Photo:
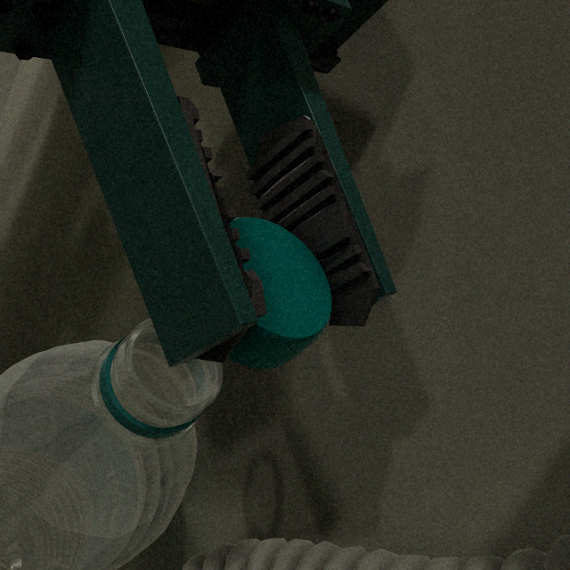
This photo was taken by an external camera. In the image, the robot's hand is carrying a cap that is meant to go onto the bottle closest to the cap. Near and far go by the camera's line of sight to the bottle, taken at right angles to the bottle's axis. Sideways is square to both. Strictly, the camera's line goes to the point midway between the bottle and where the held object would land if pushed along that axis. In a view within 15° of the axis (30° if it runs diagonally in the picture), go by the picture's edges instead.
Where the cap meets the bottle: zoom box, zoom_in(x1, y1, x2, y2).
zoom_in(40, 150, 360, 470)
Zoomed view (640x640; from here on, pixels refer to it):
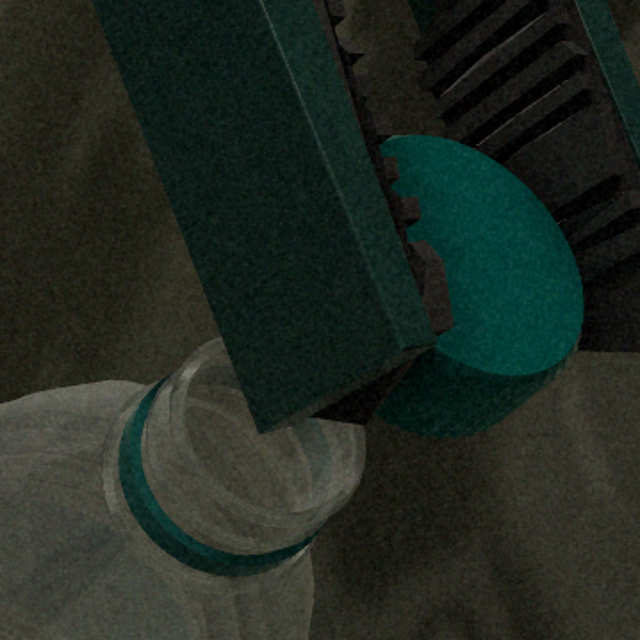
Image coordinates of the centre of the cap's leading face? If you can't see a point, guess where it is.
[412, 306]
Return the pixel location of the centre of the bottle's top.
[275, 422]
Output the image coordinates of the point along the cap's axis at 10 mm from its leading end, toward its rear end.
[462, 259]
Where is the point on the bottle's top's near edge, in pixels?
[207, 488]
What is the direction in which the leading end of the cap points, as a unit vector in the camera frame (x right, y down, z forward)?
[-0.57, 0.51, 0.64]
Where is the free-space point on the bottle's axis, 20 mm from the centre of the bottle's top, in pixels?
[351, 349]
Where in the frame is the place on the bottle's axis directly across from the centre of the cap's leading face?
[409, 292]
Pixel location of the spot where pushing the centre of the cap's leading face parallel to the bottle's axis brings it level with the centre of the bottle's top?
[276, 435]
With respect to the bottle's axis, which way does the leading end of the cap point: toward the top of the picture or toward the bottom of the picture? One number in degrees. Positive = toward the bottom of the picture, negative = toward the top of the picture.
-1
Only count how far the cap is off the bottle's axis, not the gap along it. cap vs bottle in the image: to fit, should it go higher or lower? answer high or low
high
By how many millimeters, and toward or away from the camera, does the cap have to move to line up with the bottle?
1 mm away from the camera.
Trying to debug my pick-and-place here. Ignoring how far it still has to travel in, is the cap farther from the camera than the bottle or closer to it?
Closer
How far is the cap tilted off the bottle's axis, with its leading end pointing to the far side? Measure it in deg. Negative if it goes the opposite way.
1
